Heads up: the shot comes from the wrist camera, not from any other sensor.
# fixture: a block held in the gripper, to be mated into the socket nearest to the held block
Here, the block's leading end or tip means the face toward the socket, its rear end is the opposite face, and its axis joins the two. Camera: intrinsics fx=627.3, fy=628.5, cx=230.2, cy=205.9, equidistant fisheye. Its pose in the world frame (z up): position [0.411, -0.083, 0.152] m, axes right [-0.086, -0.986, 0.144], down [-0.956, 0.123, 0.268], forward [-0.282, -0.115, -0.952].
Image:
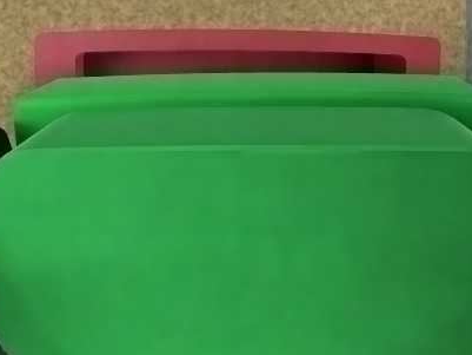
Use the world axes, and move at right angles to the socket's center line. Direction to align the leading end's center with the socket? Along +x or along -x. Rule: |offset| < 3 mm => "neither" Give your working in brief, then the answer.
Move right ≈ 2.6 mm, along [-0.09, -1.00, 0.00]
Move down in the image ≈ -2.0 mm, along [-1.00, 0.09, 0.00]
x: 2.6 × -0.09 + -2.0 × -1.0 = 1.8 mm
So: neither

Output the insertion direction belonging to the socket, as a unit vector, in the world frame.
[0.00, 0.00, -1.00]

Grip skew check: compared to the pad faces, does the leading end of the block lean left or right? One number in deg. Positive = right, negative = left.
1

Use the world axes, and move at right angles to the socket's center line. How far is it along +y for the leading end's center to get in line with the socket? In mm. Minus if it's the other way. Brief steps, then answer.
Move right ≈ 2.6 mm, along [-0.09, -1.00, 0.00]
Move down in the image ≈ -2.0 mm, along [-1.00, 0.09, 0.00]
y: 2.6 × -1.0 + -2.0 × 0.09 = -2.8 mm
So: -2.8

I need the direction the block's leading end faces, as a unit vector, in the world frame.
[0.05, -0.20, -0.98]

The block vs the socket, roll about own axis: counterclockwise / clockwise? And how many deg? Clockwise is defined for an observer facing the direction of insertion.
Counterclockwise, 2°

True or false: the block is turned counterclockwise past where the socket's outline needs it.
True

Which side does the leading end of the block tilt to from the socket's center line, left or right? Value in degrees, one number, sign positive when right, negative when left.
11

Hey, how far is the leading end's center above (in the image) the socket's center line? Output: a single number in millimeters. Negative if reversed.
-2.0

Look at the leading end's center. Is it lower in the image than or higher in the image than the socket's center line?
Lower

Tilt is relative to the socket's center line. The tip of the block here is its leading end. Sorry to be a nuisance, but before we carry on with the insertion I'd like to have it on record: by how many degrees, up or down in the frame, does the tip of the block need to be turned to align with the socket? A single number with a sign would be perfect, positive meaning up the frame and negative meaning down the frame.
-4°

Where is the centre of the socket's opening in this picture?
(247, 136)

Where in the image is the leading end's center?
(255, 172)

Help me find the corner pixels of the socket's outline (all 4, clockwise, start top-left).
(75, 52), (406, 55), (396, 213), (81, 223)

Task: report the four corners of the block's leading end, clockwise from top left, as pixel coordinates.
(52, 78), (458, 75), (442, 262), (71, 262)

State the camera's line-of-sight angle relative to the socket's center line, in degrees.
14°

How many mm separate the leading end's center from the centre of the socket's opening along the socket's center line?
Unclear from nearly end-on: about 21 to 34 mm. A side view would settle it.

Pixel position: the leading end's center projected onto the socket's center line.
(272, 159)

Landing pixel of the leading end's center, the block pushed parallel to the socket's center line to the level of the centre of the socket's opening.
(233, 146)
